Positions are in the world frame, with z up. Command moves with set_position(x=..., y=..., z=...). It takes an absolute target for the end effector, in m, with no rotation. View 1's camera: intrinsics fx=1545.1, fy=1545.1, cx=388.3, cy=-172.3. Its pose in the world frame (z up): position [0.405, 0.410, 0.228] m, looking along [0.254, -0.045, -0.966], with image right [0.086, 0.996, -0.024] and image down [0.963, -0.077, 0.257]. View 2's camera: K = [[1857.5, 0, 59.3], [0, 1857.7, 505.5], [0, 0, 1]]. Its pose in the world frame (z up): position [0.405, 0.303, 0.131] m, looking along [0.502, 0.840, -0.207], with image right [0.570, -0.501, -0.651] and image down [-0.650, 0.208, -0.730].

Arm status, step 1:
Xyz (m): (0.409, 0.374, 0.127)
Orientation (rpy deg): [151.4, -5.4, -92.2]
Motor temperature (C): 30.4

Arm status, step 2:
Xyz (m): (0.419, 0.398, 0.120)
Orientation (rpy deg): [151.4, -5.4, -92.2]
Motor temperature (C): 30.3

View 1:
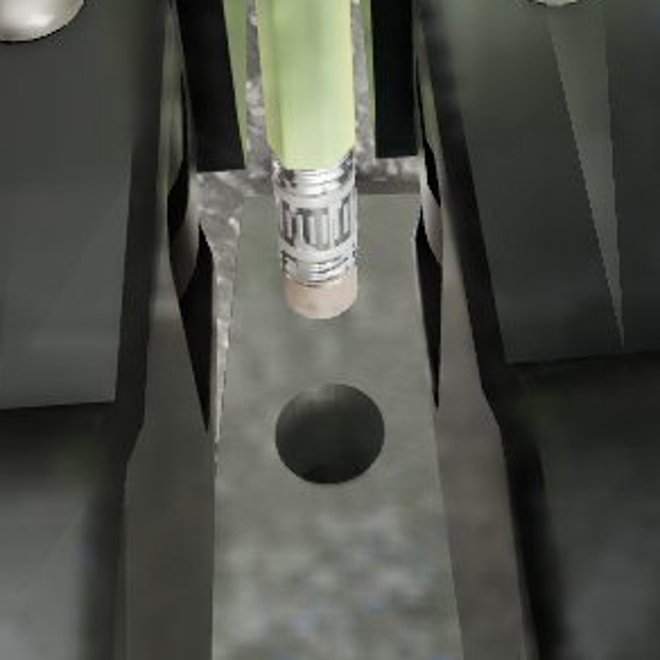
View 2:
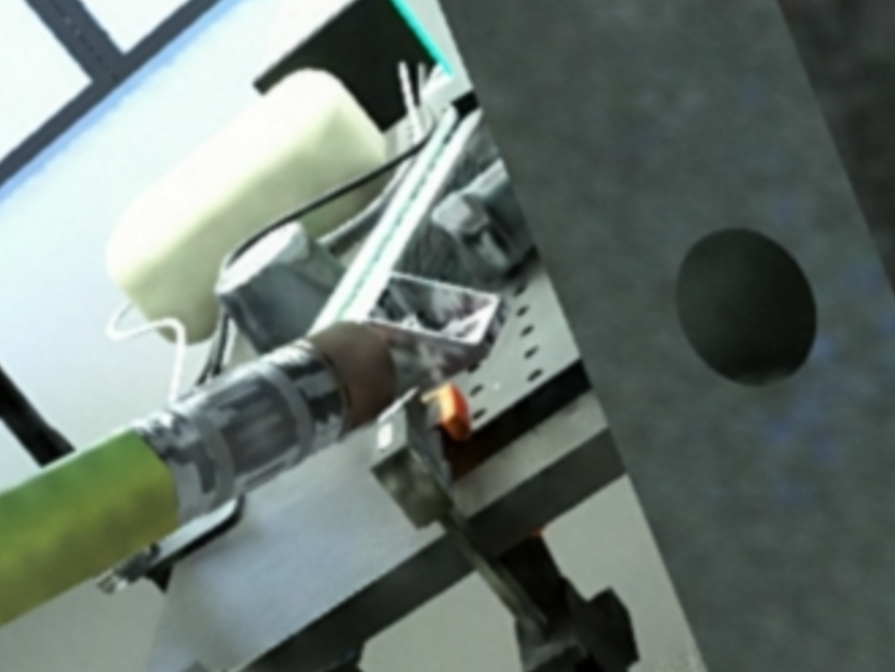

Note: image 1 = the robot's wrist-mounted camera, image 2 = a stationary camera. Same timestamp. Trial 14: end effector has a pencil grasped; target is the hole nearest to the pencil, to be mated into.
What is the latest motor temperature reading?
30.3 C

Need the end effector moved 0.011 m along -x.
set_position(x=0.408, y=0.398, z=0.120)

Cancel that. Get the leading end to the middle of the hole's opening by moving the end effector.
set_position(x=0.448, y=0.395, z=0.101)
